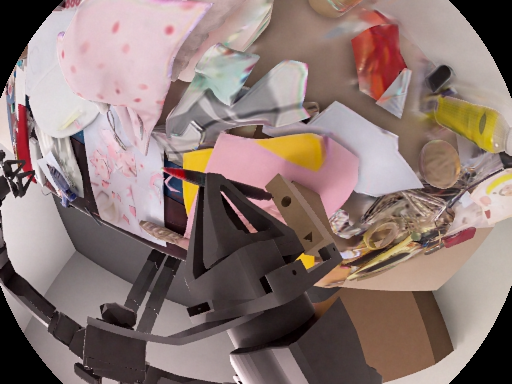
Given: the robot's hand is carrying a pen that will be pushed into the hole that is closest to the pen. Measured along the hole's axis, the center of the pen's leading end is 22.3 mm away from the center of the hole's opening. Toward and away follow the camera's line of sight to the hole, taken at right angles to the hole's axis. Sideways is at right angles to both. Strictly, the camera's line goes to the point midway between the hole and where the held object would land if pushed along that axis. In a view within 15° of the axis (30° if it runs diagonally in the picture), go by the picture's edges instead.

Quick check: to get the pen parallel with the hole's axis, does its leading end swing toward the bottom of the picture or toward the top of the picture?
Down

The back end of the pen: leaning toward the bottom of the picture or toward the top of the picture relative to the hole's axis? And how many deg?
Down, 10 degrees

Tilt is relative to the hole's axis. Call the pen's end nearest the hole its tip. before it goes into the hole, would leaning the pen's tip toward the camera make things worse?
yes

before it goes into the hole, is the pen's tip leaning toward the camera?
yes
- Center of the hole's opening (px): [286, 201]
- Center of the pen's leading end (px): [273, 197]
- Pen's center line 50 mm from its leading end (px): [234, 187]
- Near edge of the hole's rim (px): [290, 203]
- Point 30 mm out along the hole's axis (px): [270, 192]
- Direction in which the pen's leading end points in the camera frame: [0.76, 0.20, 0.62]
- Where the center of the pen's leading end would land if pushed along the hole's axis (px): [285, 204]
